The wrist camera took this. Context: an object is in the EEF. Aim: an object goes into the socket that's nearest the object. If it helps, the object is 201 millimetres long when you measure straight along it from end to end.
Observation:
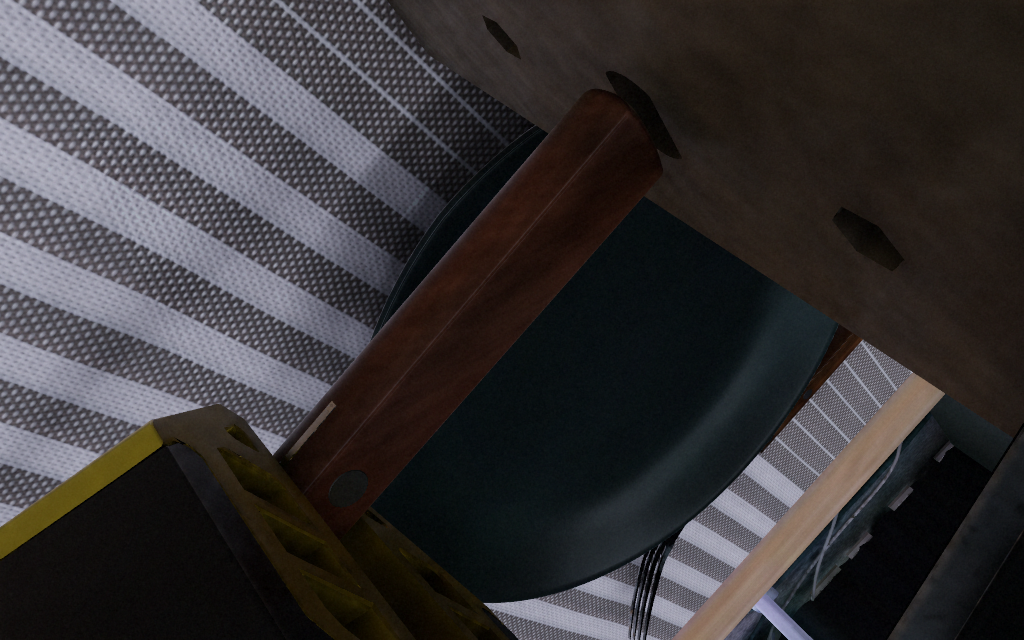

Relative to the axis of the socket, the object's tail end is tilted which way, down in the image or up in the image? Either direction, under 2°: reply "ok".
down
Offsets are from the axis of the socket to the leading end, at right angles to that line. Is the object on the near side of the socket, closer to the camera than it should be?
Yes
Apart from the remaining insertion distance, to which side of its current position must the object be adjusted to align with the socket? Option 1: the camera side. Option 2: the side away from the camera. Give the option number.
2
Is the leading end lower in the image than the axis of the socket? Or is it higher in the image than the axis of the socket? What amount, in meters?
0.000 m
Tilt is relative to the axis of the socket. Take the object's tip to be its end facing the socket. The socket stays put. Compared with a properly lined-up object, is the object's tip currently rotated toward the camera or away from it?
The tip is rotated 6° away from the camera.
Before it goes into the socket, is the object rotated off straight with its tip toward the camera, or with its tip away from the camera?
It's rotated with its tip away from the camera.
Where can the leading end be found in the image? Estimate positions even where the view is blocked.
[634, 121]
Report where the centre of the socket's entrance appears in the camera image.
[643, 116]
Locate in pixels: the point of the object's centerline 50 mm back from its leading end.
[398, 396]
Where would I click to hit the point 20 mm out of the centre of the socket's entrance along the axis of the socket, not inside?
[548, 210]
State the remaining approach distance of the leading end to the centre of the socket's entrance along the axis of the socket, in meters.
0.004 m
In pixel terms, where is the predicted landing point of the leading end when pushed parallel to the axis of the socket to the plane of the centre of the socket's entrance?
[653, 102]
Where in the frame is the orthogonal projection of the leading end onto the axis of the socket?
[626, 133]
